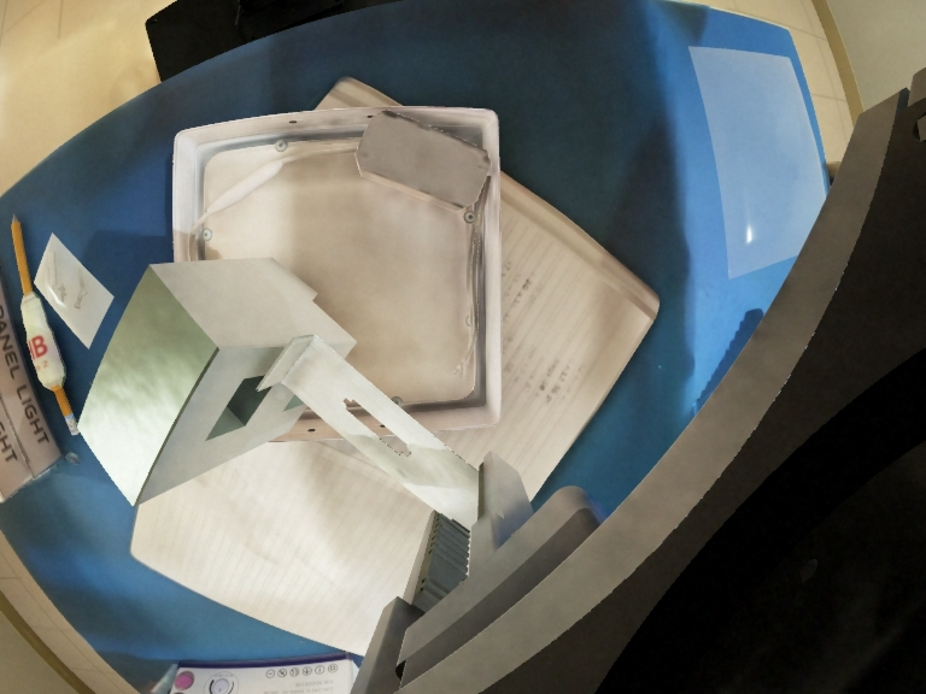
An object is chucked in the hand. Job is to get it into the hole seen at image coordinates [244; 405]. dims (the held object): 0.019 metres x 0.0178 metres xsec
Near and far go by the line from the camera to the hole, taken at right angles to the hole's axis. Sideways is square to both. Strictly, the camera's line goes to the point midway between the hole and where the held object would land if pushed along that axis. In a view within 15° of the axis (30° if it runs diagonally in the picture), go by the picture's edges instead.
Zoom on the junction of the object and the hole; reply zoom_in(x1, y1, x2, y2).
zoom_in(230, 200, 560, 530)
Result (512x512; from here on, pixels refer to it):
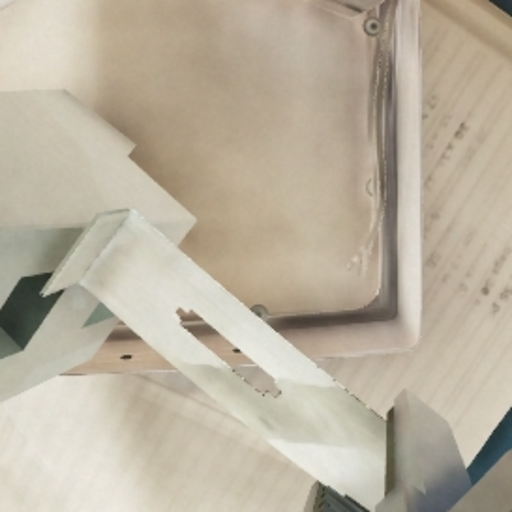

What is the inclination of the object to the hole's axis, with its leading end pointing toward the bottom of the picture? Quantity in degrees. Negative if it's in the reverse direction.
2

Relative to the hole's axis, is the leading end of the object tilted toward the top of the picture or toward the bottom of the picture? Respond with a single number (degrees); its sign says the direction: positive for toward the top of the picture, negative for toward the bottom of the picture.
-2

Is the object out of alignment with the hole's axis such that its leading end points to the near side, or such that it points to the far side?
near side

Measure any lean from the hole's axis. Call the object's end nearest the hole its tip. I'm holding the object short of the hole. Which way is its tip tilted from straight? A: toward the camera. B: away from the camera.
A

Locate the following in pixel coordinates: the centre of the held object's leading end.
x=86, y=248

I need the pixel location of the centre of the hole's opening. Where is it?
x=21, y=318

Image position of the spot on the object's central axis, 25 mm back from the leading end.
x=186, y=337

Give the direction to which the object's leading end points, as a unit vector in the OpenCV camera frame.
[-0.76, -0.65, -0.06]

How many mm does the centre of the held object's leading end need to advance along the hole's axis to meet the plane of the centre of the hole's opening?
2 mm

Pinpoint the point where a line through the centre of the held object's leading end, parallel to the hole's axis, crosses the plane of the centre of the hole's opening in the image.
x=79, y=241

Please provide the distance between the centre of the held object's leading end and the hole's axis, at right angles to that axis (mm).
19
